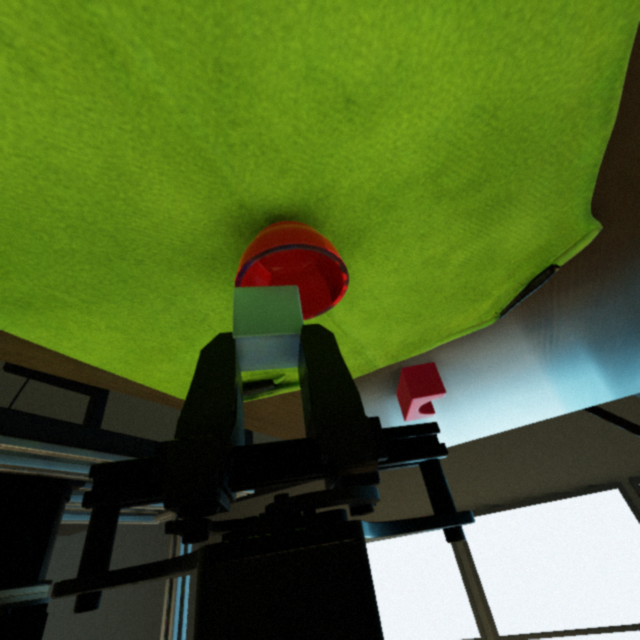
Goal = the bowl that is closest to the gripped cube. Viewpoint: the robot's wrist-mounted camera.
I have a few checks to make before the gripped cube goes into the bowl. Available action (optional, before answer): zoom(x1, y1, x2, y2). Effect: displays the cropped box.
zoom(90, 140, 370, 420)
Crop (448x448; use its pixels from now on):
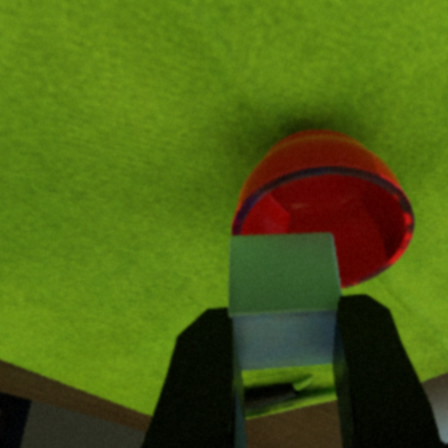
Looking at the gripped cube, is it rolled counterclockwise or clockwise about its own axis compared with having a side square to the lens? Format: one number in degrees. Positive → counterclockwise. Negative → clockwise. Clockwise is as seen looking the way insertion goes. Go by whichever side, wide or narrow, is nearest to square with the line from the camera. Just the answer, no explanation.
-1
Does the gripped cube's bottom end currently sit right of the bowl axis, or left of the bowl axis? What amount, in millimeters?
left, 11.4 mm
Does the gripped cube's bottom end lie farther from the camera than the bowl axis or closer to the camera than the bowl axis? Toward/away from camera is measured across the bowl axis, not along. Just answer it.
farther
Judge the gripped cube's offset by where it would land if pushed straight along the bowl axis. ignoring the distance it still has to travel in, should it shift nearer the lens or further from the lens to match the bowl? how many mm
nearer the lens, 1.8 mm
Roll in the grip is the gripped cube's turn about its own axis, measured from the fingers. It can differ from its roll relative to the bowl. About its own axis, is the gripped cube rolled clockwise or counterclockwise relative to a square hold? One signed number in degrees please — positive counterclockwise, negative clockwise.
-1
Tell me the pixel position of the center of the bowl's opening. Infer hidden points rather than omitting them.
(325, 238)
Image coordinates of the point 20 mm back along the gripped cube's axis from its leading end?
(287, 329)
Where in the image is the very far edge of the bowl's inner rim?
(327, 287)
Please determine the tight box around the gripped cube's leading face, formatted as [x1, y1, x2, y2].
[228, 230, 333, 294]
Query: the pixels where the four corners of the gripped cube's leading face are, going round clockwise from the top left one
(228, 233), (333, 230), (328, 289), (237, 294)
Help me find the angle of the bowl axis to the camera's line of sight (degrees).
48°
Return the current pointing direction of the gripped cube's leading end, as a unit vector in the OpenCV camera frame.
[-0.15, -0.78, 0.60]
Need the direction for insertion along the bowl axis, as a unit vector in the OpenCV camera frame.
[-0.15, -0.80, 0.58]
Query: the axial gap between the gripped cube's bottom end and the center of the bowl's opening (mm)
5.8 mm
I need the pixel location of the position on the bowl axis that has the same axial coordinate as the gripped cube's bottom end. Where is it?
(327, 255)
